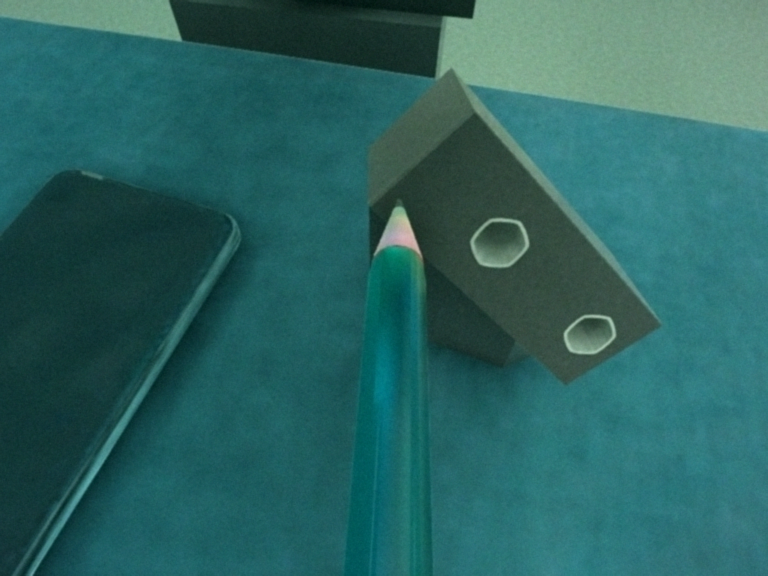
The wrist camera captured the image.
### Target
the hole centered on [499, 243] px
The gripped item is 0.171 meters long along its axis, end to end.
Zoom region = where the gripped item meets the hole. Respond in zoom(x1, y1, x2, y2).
zoom(100, 0, 560, 460)
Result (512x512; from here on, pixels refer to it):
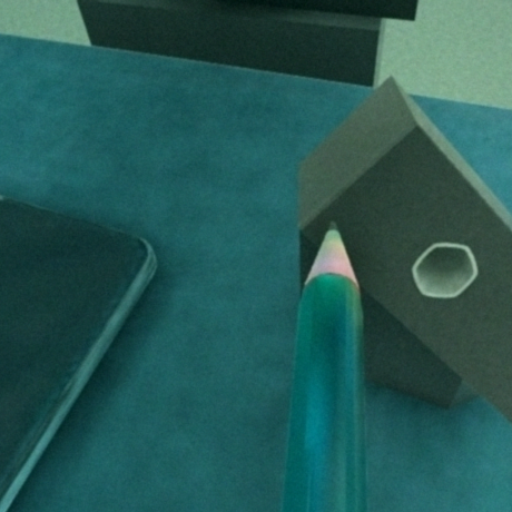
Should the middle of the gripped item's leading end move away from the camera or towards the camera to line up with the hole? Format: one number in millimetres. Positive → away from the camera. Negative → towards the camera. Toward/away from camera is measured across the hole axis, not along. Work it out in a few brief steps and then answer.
Leading end at [333, 223], hole at [445, 271]
Gap along the axis ≈ 7.8 mm
Pushed straight in, it lands at [331, 200]
Its miss has a component of 98.7 px towards the camera
Scale that way ≈ 5.78 px/mm
Offset = 98.7 / 5.78 = 17.1 mm
Answer: 17.1
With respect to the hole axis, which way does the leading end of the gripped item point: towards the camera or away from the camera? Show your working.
Leading end at [333, 223]
30 mm back along its center line: [328, 387]
If it were straight, that would be at [346, 354]
The difference has a component of 30.3 px away from the camera
At about 7.96 px/mm, that's 30.3 / 7.96 = 3.8 mm
Its back end leans asin(3.8 / 30) = 7° that way, so its leading end points towards the camera
Answer: towards
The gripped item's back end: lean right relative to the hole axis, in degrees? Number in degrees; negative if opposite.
-6
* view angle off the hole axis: 32 deg
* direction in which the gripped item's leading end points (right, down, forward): [0.04, -0.68, 0.74]
